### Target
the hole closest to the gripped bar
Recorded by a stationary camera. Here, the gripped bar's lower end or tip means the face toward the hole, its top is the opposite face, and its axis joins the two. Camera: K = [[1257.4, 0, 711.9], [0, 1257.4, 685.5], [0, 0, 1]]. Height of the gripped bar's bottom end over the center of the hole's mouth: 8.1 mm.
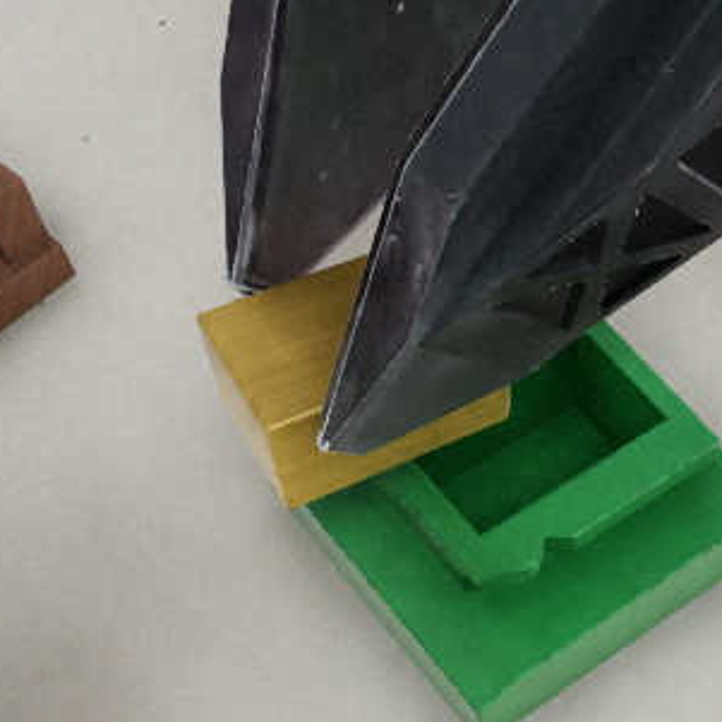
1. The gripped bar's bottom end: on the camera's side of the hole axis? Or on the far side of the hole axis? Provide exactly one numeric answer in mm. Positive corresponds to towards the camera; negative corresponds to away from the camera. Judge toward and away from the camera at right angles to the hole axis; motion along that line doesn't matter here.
2.5
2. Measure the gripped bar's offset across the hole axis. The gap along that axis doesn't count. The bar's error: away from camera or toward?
Toward the camera.
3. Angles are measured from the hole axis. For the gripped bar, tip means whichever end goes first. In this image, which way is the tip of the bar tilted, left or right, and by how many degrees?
Left, 1.6 degrees
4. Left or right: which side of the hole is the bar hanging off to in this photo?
left
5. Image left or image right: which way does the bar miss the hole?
Image left
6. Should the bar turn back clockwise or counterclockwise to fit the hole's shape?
counterclockwise
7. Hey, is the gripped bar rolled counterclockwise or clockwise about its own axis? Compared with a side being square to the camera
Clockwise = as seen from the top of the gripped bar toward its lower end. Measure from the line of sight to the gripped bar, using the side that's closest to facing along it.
Counterclockwise
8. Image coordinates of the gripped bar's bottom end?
(369, 411)
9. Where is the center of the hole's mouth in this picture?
(530, 424)
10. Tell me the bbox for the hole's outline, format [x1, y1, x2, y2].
[386, 322, 669, 537]
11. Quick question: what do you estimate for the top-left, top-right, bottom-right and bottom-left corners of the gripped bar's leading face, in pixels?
(221, 401), (442, 316), (513, 420), (289, 515)
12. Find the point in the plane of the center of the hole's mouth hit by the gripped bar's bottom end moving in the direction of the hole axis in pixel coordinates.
(378, 454)
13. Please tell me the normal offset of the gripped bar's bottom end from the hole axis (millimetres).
17.7 mm
